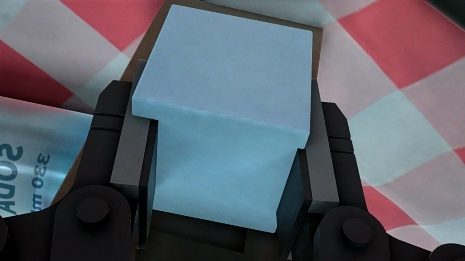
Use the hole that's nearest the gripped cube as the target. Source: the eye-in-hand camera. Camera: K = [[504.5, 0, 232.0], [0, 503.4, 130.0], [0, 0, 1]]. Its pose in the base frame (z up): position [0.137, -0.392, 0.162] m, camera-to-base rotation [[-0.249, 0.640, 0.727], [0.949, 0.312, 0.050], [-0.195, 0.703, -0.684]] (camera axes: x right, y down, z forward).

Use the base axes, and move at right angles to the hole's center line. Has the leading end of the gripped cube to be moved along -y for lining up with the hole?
Yes

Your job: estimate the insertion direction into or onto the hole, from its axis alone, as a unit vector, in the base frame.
[0.99, 0.12, 0.00]

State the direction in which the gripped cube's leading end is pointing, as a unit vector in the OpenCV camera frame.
[-0.14, 0.70, 0.70]

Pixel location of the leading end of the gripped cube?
(215, 165)

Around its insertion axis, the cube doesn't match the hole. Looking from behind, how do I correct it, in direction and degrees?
Clockwise by 4°

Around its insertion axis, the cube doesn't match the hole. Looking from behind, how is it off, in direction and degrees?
Counter-clockwise by 4°

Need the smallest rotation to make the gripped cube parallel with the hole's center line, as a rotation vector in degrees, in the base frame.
[0, 2, 0]

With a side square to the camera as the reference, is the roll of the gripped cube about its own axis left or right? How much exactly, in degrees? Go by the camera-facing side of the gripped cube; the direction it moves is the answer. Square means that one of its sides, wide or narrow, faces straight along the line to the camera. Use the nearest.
2° left

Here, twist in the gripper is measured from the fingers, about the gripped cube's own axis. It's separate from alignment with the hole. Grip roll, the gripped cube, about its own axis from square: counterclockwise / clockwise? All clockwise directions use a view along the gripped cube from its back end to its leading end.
Clockwise

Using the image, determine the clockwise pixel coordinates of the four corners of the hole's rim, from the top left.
(140, 103), (269, 134), (244, 253), (86, 214)

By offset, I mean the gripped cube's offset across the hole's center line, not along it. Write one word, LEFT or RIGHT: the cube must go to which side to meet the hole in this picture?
LEFT

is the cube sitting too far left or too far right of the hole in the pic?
too far right

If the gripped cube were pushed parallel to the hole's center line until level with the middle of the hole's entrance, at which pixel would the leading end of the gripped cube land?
(214, 169)

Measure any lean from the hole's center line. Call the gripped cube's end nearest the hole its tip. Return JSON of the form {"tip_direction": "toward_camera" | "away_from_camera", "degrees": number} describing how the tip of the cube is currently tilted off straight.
{"tip_direction": "toward_camera", "degrees": 2}

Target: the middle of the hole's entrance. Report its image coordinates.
(187, 170)

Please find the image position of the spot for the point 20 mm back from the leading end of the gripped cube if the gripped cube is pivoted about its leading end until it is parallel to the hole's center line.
(223, 113)

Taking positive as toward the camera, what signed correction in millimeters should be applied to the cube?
+1.4 mm

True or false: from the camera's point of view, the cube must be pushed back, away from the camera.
False

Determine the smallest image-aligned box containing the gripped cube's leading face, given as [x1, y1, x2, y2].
[132, 109, 283, 234]

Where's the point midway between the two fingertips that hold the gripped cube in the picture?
(222, 115)
